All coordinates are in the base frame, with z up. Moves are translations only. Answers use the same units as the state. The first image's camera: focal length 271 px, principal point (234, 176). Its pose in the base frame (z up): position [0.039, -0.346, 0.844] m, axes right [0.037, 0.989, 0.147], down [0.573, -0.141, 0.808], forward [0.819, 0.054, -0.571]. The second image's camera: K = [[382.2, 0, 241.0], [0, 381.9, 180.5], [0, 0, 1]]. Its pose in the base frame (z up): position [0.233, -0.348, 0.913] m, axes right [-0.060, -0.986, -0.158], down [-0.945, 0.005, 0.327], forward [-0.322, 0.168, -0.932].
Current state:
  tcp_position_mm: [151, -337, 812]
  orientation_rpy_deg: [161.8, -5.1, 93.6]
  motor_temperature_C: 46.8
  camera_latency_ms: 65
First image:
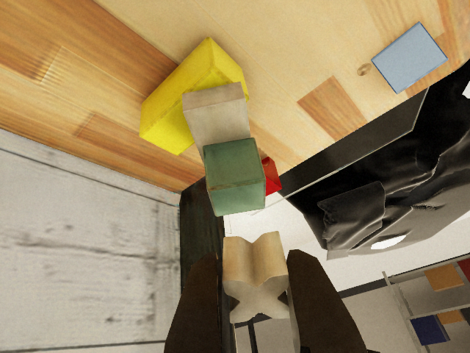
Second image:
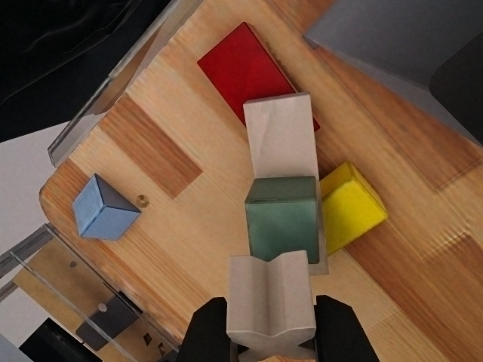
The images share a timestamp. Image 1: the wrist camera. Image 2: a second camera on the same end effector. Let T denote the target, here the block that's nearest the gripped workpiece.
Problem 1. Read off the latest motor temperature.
46.8 C
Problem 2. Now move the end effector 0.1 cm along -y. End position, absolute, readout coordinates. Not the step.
[151, -338, 812]
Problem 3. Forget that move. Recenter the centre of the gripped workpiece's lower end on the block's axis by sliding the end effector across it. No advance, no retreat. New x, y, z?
[151, -339, 812]
